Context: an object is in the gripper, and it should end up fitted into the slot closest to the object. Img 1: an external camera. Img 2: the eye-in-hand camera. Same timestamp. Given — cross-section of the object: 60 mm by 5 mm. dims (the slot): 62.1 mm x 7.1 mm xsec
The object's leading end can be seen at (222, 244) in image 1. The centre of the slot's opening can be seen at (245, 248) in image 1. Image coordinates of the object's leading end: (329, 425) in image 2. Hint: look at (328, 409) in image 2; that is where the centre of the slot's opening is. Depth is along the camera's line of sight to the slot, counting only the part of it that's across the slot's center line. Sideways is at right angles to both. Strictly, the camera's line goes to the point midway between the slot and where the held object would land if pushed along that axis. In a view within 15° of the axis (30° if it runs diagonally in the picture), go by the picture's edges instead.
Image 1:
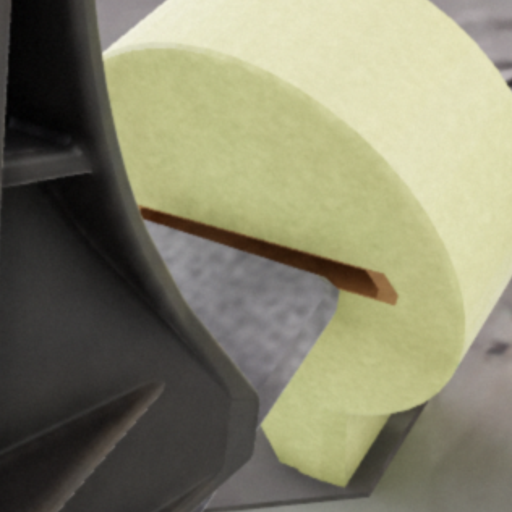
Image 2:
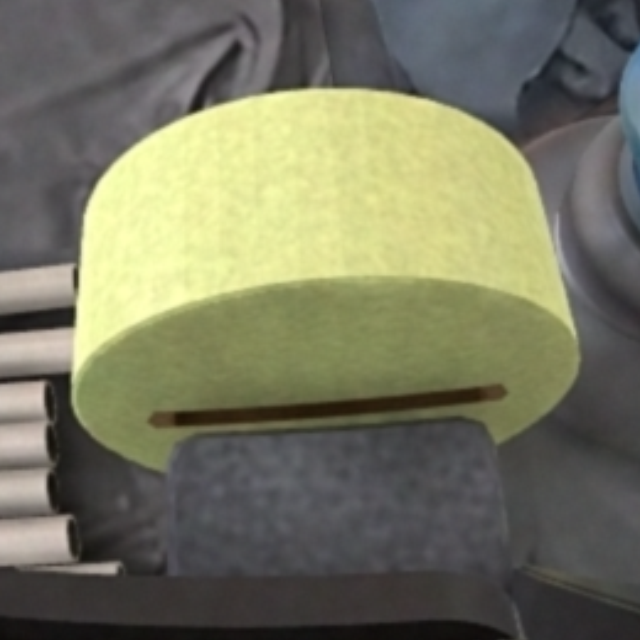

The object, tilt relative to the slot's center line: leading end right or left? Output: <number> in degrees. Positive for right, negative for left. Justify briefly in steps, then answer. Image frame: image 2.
Leading end at (329, 425)
20 mm back along its center line: (338, 531)
If it were straight, that would be at (339, 528)
The difference has a component of 1.7 px left
At about 5.76 px/mm, that's 1.7 / 5.76 = 0.3 mm
Its tail end leans asin(0.3 / 20) = 1° that way, so its leading end points right
So: 1

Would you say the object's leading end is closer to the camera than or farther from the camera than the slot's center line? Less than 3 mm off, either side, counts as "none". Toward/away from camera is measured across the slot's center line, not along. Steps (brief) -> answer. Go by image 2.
Image 2: leading end at (329, 425), slot at (328, 409)
Image 1: leading end at (222, 244), slot at (245, 248)
Let g be the gap along the axis, d the offset away from image 2's camera, and s the offset to the right in image 2
s ≈ -0.1 mm
In image 2 it looks 3.0 mm out along the axis: 0.92 g + 0.39 d = 3.0
In image 1 it looks -4.1 mm across the axis (right is positive): 0.66 d + 0.75 s = -4.1
Solving: g = 5.8 mm, d = -6.1 mm
So: Closer

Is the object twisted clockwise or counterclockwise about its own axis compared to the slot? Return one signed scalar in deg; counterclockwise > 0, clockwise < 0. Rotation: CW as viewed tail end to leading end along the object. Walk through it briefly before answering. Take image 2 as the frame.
Across its leading end, its midline runs from (179, 432) to (478, 413)
Matched to the slot, that would run from (179, 433) to (478, 412)
So it's rolled about 1° clockwise
So: -1

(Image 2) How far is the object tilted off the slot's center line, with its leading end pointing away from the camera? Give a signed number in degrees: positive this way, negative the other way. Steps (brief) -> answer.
If it were straight, the object would be seen about 68° from end-on
It's seen about 73° from end-on
Its tail end leans 73 - 68 = 5° farther from the camera, so its leading end points closer to the camera
So: -5
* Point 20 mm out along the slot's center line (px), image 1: (189, 313)
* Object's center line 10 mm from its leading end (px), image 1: (193, 280)
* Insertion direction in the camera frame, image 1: [0.51, -0.59, 0.62]
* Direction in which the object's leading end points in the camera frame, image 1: [0.51, -0.66, 0.56]
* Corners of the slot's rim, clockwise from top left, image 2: (165, 412), (491, 386), (486, 400), (171, 426)
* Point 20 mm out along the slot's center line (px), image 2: (338, 507)
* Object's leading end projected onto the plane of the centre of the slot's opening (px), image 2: (327, 397)
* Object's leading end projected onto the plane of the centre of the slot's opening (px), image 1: (238, 225)
